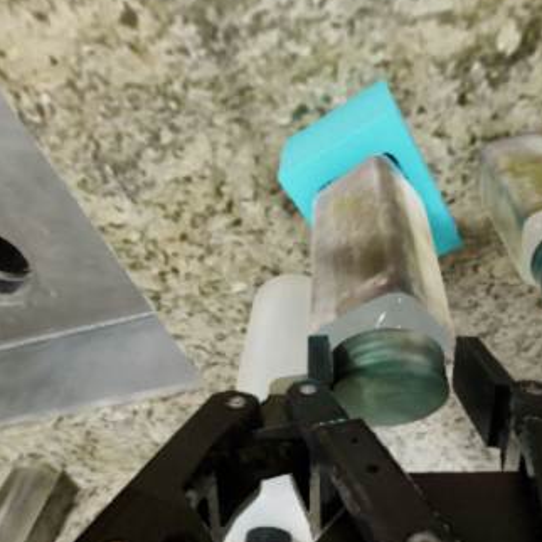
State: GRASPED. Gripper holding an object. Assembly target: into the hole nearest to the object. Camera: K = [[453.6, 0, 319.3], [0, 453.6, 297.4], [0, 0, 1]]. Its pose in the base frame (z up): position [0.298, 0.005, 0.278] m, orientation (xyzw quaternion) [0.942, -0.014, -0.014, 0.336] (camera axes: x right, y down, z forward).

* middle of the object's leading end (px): (368, 201)
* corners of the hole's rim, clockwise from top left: (308, 192), (390, 145), (429, 218), (352, 256)
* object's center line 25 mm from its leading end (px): (372, 231)
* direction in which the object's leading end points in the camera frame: [-0.01, -0.74, 0.67]
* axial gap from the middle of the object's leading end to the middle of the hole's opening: 5.8 mm
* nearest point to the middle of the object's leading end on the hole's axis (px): (370, 211)
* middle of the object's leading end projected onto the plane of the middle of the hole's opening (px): (367, 196)
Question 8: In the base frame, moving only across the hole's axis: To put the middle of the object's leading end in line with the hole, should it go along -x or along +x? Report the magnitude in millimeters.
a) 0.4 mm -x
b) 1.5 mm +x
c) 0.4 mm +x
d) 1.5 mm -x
b
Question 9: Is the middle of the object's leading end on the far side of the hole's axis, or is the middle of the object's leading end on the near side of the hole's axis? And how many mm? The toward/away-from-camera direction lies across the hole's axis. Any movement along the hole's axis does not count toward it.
6.2 mm to the near side
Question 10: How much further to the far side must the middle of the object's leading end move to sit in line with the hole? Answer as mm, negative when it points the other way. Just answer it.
6.2
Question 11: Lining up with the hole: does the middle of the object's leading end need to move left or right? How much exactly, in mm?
0.5 mm right
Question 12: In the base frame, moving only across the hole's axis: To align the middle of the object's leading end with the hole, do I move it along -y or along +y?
-y
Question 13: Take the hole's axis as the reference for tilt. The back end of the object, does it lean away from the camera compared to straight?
Yes
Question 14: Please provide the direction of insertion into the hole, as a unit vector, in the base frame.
[0.00, 0.00, -1.00]
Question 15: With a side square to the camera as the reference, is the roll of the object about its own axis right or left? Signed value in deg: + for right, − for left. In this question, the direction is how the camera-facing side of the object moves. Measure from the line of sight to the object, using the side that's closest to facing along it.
-28
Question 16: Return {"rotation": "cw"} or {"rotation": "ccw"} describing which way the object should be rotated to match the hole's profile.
{"rotation": "cw"}
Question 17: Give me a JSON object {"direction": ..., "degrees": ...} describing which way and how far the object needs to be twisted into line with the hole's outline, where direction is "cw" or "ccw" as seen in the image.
{"direction": "cw", "degrees": 7}
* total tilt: 9 deg
